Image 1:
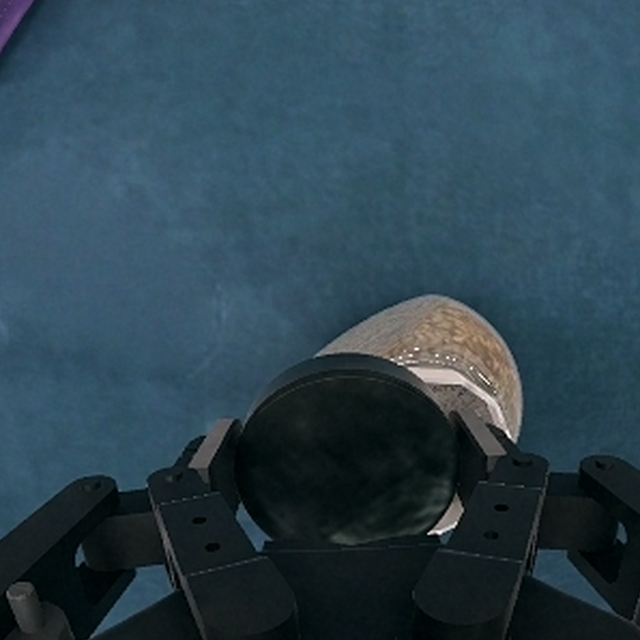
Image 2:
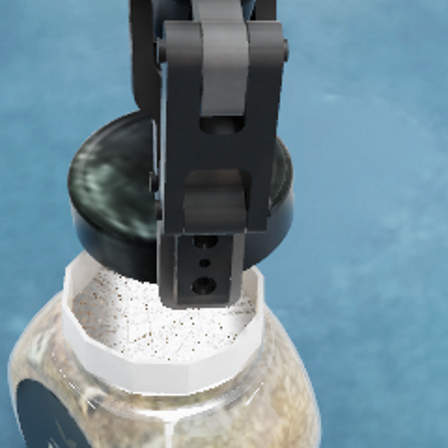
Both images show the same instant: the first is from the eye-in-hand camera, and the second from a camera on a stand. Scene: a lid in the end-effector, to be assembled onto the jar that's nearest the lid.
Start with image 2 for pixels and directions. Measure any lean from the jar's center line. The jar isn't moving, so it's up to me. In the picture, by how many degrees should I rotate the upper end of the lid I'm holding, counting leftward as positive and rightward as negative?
-5°
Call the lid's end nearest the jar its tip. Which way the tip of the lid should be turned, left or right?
It should be turned to the left.
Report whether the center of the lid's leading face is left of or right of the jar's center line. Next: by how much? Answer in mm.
5.4 mm right
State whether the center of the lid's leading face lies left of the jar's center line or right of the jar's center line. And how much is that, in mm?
5.4 mm right
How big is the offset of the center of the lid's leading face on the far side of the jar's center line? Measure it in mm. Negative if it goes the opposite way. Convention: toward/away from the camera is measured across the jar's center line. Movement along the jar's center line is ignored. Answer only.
+26.7
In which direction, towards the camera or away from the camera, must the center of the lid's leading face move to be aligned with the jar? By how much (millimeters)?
26.7 mm towards
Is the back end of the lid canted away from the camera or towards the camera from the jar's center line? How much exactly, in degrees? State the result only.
1° away
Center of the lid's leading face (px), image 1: (346, 452)
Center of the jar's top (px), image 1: (428, 462)
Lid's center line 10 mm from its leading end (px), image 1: (347, 469)
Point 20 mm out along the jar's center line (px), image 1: (442, 491)
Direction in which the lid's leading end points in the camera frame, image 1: [-0.01, -0.28, 0.96]
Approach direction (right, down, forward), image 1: [-0.04, -0.18, 0.98]
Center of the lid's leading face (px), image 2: (184, 210)
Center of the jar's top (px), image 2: (163, 290)
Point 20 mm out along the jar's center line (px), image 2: (164, 237)
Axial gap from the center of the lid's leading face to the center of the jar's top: 5.8 mm
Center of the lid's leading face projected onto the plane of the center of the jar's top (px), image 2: (184, 225)
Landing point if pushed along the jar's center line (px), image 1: (345, 445)
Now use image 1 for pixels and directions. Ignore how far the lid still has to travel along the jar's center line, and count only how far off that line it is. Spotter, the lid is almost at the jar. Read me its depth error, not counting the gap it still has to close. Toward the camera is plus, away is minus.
+14.4 mm
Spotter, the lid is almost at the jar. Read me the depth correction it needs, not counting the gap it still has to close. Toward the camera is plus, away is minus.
-14.4 mm
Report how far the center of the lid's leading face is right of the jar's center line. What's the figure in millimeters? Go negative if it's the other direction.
-23.2
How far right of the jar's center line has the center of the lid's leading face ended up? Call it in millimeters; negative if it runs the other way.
-23.2
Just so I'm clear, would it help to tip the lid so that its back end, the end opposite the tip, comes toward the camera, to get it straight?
Yes
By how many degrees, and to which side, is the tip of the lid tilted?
3° to the right
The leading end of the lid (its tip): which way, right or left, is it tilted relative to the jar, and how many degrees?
Right, 3°
